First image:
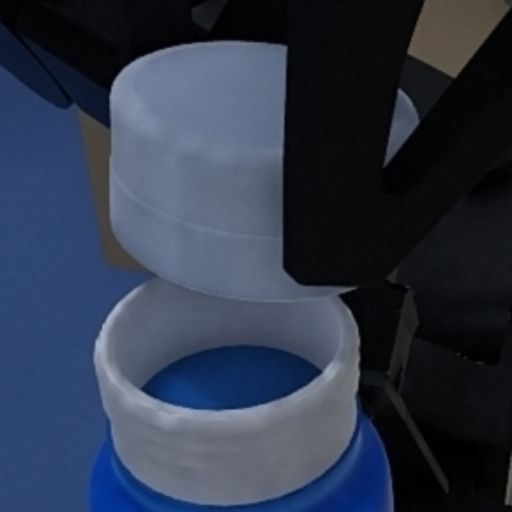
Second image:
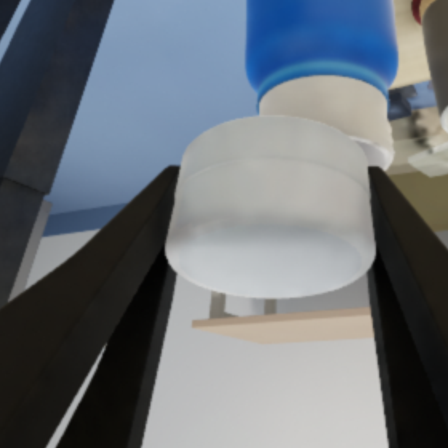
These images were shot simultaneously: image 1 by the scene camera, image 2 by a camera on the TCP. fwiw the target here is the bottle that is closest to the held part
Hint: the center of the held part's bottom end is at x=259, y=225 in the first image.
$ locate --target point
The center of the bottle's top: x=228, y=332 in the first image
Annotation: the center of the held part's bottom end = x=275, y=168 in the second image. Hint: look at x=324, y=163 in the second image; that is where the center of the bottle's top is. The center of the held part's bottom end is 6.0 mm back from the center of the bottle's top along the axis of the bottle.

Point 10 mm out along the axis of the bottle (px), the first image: x=222, y=271
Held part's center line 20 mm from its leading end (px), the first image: x=269, y=92
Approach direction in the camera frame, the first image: [-0.04, 0.77, 0.64]
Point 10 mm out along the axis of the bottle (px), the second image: x=326, y=204
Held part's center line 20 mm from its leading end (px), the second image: x=270, y=264
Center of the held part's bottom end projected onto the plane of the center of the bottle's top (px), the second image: x=276, y=142
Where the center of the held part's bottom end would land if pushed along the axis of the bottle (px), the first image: x=262, y=259

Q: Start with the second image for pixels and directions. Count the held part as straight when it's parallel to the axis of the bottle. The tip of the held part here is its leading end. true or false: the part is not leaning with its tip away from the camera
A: false

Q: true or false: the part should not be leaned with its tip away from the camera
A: true

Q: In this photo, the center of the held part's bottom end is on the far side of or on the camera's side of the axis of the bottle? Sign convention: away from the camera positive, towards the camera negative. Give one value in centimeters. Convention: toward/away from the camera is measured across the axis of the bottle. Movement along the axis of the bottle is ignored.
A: -1.3

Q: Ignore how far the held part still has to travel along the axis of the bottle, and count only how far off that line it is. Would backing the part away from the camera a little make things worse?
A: No

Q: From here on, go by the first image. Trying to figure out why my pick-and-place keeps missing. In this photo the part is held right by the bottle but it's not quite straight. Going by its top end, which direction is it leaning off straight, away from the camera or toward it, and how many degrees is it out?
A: Away from the camera, 4°

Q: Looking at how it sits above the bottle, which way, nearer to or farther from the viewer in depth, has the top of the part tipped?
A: Away from the viewer

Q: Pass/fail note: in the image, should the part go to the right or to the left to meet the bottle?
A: To the left
